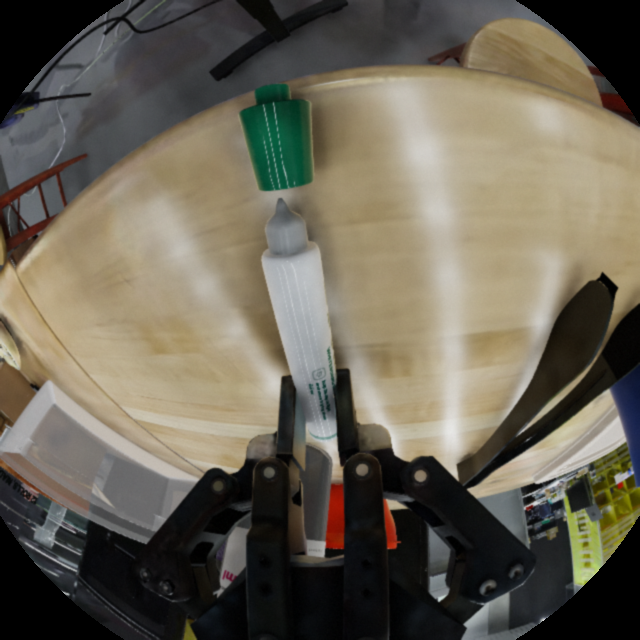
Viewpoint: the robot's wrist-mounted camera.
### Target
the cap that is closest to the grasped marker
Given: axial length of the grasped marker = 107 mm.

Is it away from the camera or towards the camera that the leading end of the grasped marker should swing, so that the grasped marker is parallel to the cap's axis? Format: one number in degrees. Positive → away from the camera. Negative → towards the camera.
-7

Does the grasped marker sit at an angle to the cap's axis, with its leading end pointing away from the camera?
yes

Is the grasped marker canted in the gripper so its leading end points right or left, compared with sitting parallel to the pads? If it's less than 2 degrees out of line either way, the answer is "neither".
neither

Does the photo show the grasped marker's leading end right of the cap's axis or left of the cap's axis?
left

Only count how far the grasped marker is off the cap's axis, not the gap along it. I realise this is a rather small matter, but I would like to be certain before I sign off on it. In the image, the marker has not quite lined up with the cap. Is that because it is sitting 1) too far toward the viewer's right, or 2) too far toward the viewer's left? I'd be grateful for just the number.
2

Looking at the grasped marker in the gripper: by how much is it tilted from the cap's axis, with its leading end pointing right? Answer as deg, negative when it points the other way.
0
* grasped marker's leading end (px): [279, 198]
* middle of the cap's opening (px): [286, 184]
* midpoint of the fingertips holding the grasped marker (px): [318, 382]
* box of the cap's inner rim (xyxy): [260, 179, 311, 190]
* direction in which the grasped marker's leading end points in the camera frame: [-0.13, -0.83, -0.54]
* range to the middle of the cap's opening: 7.2 cm
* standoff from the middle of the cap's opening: 3.9 mm
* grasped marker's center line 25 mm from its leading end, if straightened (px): [293, 274]
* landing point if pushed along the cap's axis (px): [277, 184]
